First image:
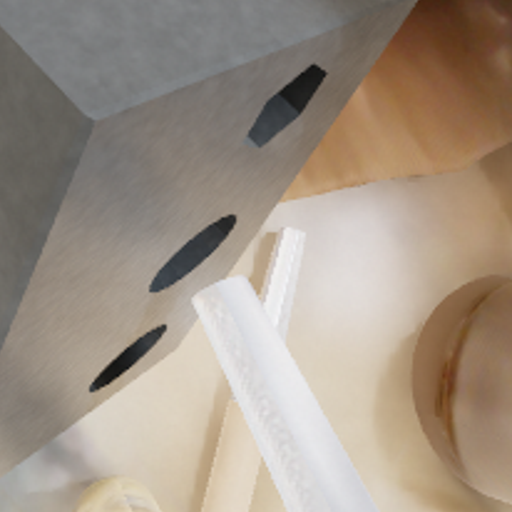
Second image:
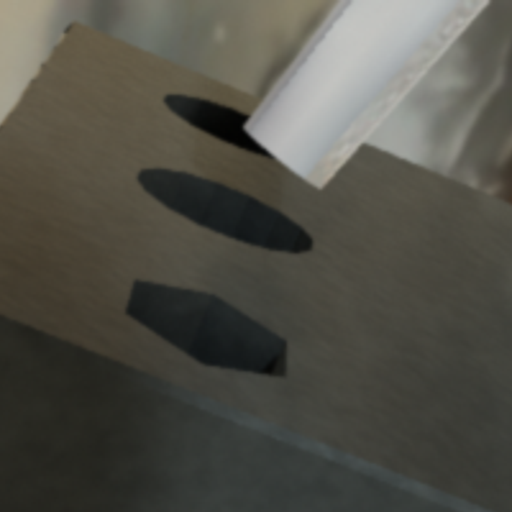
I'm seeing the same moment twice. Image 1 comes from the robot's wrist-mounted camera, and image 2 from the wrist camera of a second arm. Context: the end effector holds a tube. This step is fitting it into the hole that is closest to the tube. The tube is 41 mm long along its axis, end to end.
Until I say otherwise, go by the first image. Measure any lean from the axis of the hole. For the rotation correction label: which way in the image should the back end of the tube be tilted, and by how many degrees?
Right, 15°
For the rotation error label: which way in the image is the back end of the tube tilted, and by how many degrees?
Left, 15°
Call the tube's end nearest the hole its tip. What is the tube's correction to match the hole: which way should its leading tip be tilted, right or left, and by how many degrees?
Left, 15 degrees
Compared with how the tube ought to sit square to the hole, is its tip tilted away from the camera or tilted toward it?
Away from the camera
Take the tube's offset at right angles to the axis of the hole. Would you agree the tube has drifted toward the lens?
Yes
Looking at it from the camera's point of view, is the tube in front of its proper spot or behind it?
front
